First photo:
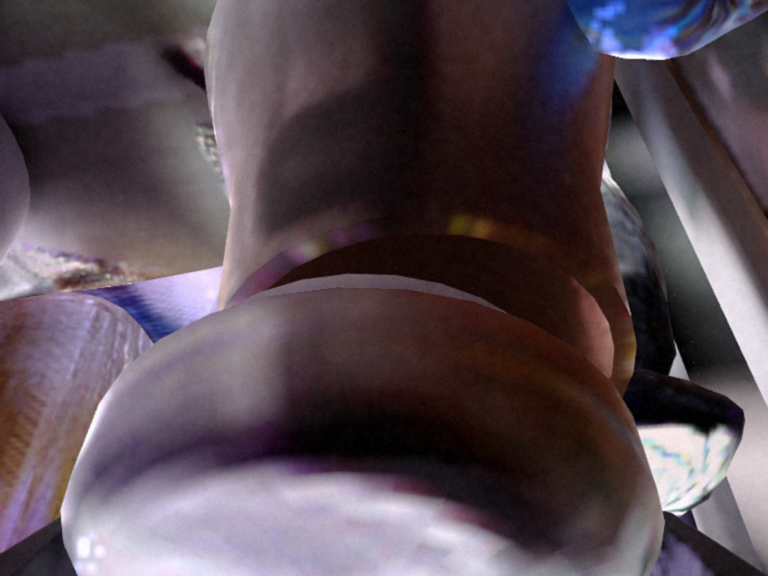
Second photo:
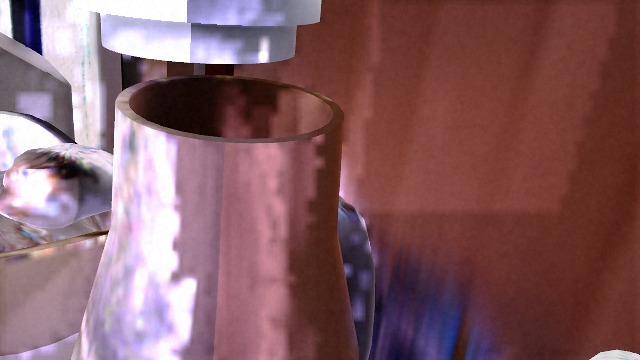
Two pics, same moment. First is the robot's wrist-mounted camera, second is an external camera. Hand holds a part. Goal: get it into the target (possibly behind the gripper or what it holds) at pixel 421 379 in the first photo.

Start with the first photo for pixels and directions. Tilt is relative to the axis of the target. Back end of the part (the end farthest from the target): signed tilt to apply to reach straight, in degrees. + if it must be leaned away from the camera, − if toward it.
4°

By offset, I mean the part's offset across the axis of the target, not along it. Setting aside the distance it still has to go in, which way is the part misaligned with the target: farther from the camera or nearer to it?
Nearer

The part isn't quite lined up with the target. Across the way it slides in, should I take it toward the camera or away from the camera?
away

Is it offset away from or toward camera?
Toward

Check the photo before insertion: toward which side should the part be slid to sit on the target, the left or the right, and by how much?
The right, 10 mm
